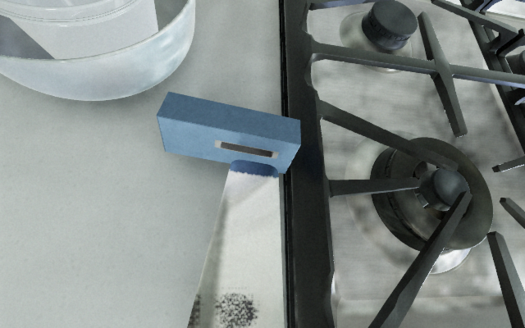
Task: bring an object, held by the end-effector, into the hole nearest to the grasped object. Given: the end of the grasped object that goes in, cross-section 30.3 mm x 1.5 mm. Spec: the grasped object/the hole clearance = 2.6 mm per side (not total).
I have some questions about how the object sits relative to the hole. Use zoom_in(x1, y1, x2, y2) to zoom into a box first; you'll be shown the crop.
zoom_in(110, 58, 380, 328)
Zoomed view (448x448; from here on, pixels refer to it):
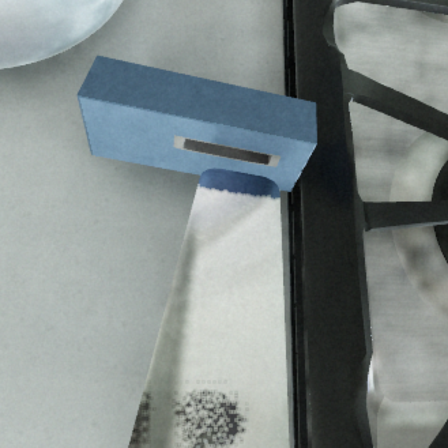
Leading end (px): (241, 173)
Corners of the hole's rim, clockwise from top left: (183, 138), (272, 155), (268, 165), (182, 148)
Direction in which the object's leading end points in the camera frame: [0.04, -0.62, 0.78]
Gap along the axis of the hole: 0.96 cm
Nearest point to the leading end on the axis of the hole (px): (224, 171)
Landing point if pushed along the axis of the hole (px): (243, 154)
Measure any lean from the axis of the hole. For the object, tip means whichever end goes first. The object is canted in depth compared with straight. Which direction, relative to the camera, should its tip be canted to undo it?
Toward the camera
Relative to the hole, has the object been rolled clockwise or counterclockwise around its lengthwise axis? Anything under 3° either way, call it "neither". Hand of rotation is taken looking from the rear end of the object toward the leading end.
neither
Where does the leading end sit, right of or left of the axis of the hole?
Right
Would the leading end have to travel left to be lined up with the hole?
Yes
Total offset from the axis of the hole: 0.67 cm
